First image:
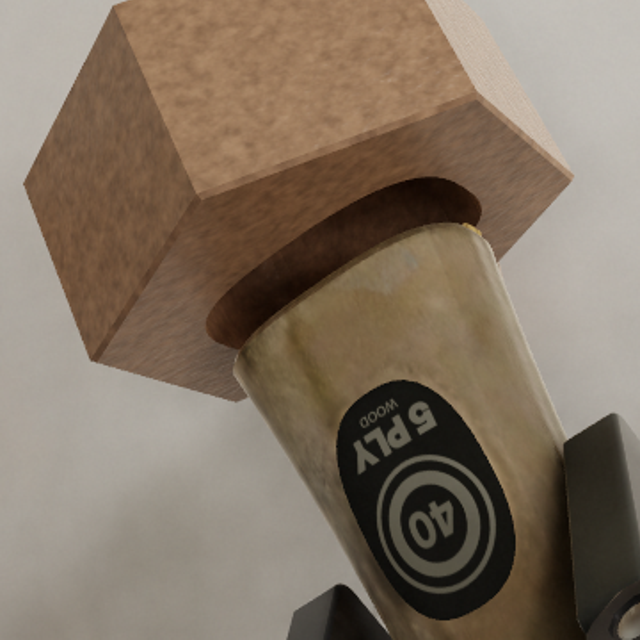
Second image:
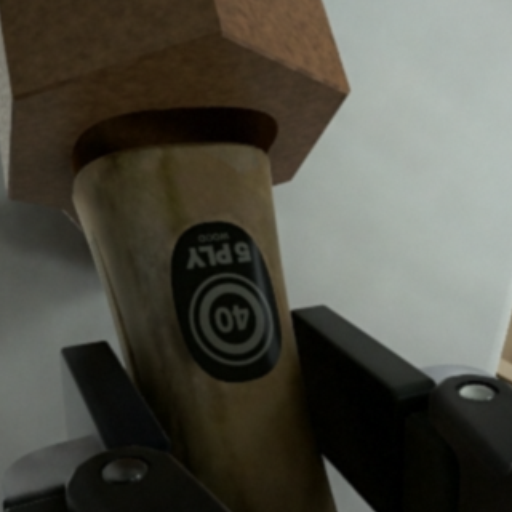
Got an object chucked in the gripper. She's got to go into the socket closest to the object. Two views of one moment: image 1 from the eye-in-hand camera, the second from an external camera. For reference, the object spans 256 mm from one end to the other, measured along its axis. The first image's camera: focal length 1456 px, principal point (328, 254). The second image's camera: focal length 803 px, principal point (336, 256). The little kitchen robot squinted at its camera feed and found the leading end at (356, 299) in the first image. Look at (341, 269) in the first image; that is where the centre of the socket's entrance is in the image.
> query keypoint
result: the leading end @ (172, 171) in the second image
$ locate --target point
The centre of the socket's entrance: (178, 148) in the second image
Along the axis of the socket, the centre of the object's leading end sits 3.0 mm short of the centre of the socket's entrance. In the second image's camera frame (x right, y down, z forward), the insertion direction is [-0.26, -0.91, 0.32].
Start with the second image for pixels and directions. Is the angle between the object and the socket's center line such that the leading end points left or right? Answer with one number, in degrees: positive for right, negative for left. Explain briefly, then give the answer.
Leading end at (172, 171)
50 mm back along its center line: (231, 454)
If it were straight, that would be at (235, 452)
The difference has a component of 4.9 px left
At about 6.49 px/mm, that's 4.9 / 6.49 = 0.8 mm
Its rear end leans asin(0.8 / 50) = 1° that way, so its leading end points right
Final answer: +1

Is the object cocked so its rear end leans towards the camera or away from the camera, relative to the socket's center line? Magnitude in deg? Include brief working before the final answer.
If it were straight, the object would be seen about 63° from end-on
It's seen about 64° from end-on
Its rear end leans 64 - 63 = 1° away from the camera, so its leading end points towards the camera
Final answer: Away, 1°

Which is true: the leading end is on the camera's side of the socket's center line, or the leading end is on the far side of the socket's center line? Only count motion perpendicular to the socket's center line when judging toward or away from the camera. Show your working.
The second image: leading end at (172, 171), socket at (178, 148)
The first image: leading end at (356, 299), socket at (341, 269)
Let g be the gap along the axis, d the offset away from the second image's camera, and s the offset to the right in the second image
s ≈ -1.8 mm
In the second image it looks 3.8 mm out along the axis: 0.88 g + 0.48 d = 3.8
In the first image it looks 0.0 mm across the axis (right is positive): 0.58 d + 0.81 s = 0.0
Solving: g = 2.9 mm, d = 2.5 mm
Final answer: Far side
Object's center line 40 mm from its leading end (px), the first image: (503, 603)
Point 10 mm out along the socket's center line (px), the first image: (375, 338)
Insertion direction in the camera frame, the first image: [-0.39, -0.81, 0.44]
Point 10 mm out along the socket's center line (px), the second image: (189, 198)
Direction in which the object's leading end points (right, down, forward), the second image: [-0.25, -0.92, 0.30]
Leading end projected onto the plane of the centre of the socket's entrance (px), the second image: (169, 156)
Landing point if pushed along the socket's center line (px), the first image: (346, 279)
